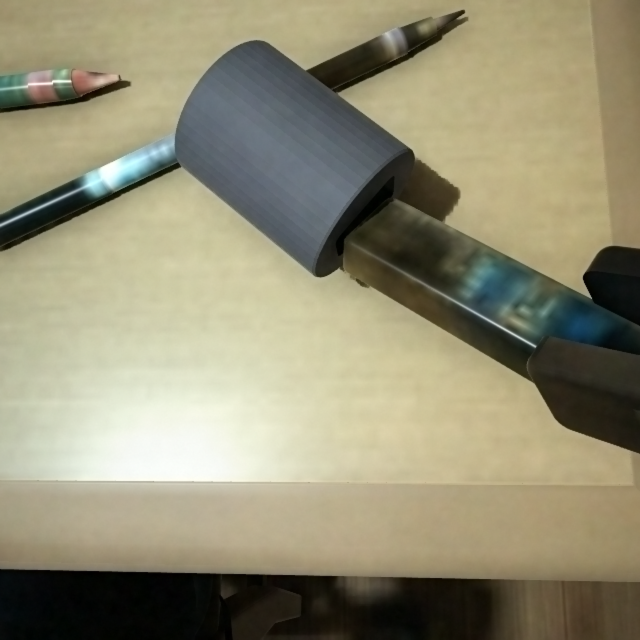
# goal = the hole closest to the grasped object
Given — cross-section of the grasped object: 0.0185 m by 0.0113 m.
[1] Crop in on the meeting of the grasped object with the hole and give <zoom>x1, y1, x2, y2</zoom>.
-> <zoom>280, 140, 620, 480</zoom>
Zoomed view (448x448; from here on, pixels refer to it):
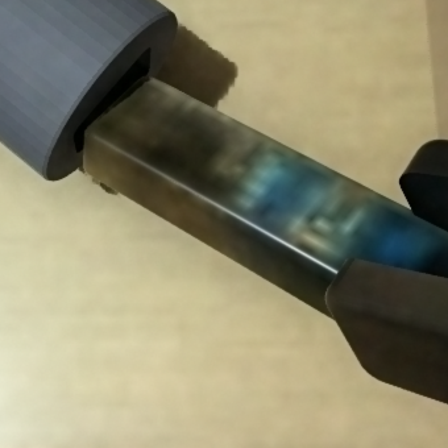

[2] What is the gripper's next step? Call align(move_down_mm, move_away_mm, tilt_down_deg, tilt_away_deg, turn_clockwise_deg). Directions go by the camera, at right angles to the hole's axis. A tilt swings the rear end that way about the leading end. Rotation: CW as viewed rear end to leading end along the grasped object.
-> align(-2.7, 0.7, 9, 11, -23)

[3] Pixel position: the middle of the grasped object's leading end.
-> (111,121)

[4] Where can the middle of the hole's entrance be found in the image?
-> (112,101)

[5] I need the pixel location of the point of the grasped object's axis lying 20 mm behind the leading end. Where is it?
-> (210,175)

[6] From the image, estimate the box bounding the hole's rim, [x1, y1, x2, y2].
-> [72, 43, 151, 155]

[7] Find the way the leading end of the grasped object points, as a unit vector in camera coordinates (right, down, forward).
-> [-0.78, -0.50, 0.39]

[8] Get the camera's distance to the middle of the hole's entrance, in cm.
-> 14.3 cm

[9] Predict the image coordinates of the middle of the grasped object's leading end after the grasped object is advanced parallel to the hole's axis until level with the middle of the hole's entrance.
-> (102,113)

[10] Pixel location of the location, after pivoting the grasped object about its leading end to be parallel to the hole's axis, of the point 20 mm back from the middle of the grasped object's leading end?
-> (202,192)
